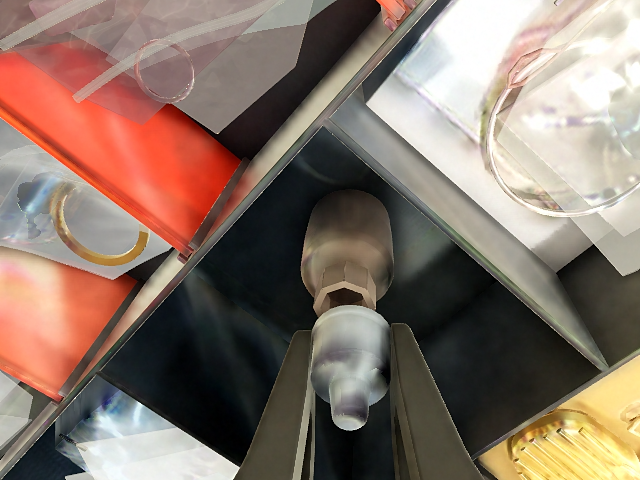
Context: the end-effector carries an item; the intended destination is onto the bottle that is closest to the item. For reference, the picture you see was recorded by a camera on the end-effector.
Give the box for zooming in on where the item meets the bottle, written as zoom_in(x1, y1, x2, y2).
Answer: zoom_in(260, 220, 520, 480)
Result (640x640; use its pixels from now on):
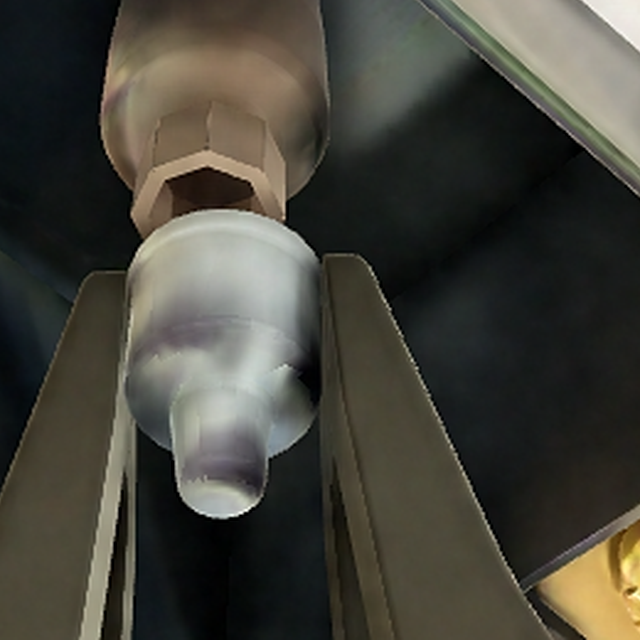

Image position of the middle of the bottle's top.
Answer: [207, 216]

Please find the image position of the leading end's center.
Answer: [227, 284]

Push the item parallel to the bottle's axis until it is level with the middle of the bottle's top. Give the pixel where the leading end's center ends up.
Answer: [227, 275]

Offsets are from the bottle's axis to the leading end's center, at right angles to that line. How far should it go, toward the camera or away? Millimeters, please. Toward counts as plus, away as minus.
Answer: +5.9 mm

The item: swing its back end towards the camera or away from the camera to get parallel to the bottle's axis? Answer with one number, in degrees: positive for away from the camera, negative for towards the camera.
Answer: -5.6

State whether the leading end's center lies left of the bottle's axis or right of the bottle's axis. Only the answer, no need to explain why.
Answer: Right

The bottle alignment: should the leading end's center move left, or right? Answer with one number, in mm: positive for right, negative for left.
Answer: -2.1

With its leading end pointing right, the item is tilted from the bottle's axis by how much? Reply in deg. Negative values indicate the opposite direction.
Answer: -1.2
